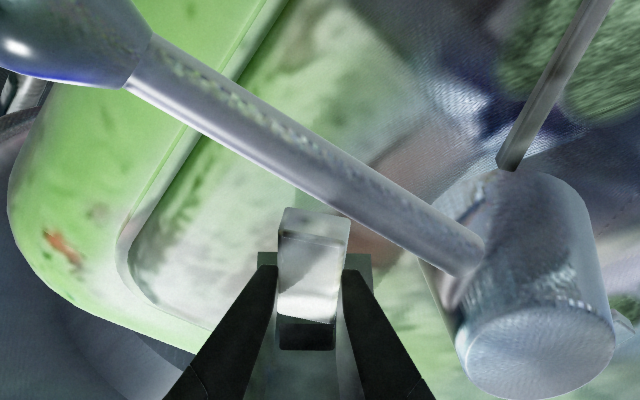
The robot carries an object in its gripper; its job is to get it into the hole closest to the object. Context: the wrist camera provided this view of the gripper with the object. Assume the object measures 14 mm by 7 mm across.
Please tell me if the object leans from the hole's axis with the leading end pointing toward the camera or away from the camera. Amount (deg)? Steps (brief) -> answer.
Leading end at (307, 308)
30 mm back along its center line: (313, 234)
If it were straight, that would be at (312, 232)
The difference has a component of 1.4 px toward the camera
At about 3.89 px/mm, that's 1.4 / 3.89 = 0.4 mm
Its tail end leans asin(0.4 / 30) = 1° that way, so its leading end points away from the camera
Answer: 1° away
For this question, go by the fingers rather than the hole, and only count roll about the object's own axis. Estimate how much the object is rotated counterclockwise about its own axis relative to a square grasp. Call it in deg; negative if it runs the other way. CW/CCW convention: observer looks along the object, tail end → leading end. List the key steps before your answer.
Across its leading end, its midline runs from (279, 302) to (336, 314)
Square in the fingers, that would run from (278, 306) to (336, 309)
So it's rolled about 10° clockwise
Answer: -10
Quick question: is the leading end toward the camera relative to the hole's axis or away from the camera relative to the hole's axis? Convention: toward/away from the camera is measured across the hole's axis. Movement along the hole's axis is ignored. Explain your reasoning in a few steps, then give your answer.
Leading end at (307, 308), hole at (306, 336)
Gap along the axis ≈ 25.3 mm
Pushed straight in, it lands at (304, 357)
Its miss has a component of 20.3 px toward the camera
Scale that way ≈ 3.34 px/mm
Offset = 20.3 / 3.34 = 6.1 mm
Answer: Toward
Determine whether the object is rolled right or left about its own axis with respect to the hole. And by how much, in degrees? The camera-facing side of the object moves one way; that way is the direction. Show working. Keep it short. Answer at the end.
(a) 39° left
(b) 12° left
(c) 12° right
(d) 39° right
Across its leading end, its midline runs from (279, 302) to (336, 314)
Matched to the hole, that would run from (278, 307) to (336, 308)
So it's rolled about 12° left
Answer: b
